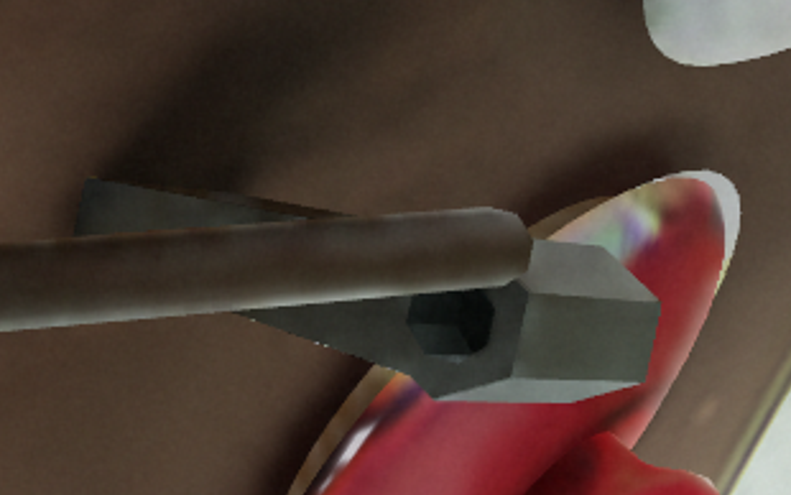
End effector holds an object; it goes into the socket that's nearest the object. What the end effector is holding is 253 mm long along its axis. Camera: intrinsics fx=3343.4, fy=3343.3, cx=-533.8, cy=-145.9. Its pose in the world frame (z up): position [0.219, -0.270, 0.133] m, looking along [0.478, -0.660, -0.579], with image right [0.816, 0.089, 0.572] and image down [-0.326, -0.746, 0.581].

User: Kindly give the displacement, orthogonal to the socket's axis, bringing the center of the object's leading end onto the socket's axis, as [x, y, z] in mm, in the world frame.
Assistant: [-4.3, -6.7, -0.4]
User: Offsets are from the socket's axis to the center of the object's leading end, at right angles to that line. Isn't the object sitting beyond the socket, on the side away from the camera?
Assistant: No
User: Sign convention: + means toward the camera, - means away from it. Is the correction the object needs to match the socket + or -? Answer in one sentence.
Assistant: The correction is -.
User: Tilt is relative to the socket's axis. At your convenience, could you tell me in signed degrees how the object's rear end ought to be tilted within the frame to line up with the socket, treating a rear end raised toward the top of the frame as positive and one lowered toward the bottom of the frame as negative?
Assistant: +4°
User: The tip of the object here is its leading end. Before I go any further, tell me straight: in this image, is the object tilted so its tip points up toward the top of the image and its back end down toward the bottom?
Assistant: Yes
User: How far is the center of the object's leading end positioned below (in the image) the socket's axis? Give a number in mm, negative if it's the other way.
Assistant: -6
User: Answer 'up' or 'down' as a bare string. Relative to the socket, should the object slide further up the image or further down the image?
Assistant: down
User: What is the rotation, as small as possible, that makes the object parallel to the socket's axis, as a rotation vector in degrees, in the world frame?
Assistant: [-2, -3, -3]
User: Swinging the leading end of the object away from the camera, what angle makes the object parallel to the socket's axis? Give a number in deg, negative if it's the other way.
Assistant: -1
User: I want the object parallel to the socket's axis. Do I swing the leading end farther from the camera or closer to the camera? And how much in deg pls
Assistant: closer, 1 deg
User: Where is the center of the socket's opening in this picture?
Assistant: [450, 316]
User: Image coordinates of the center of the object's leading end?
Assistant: [504, 245]
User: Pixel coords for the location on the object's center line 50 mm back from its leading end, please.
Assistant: [234, 270]
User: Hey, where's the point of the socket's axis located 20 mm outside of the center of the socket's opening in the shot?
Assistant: [346, 309]
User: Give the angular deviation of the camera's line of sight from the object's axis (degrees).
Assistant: 22 deg
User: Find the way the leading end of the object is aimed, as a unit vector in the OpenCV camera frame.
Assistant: [0.63, 0.05, 0.78]
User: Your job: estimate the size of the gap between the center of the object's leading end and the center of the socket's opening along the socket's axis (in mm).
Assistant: 1 mm
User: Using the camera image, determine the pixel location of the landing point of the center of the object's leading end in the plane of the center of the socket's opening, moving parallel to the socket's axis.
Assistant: [511, 246]
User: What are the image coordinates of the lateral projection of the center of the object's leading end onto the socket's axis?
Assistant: [443, 315]
